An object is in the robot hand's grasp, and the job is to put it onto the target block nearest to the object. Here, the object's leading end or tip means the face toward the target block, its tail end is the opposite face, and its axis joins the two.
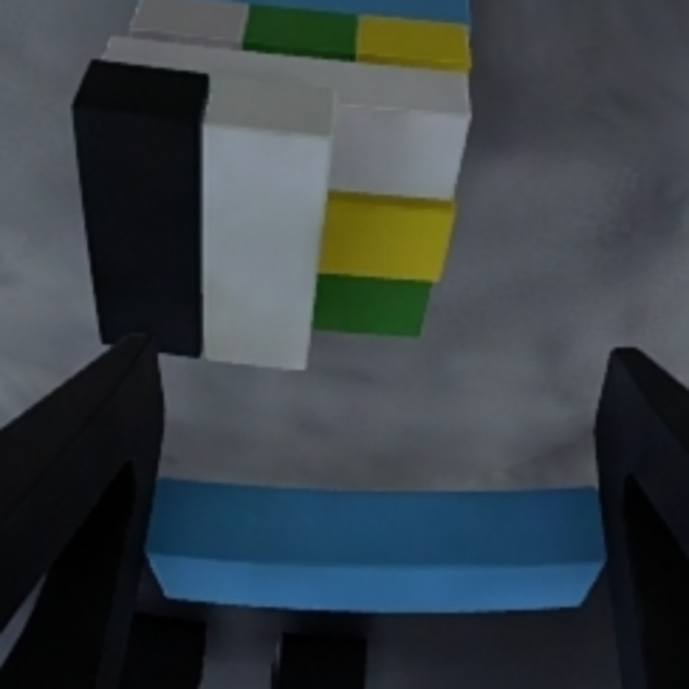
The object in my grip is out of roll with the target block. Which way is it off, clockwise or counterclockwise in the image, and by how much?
Counterclockwise, by 4°.
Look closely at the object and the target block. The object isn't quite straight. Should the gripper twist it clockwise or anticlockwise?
clockwise
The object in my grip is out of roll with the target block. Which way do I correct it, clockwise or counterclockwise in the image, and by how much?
Clockwise, by 4°.
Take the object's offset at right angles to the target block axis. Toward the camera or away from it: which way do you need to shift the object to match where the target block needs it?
Toward
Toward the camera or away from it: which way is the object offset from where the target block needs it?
Away
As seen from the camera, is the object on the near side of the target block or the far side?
far
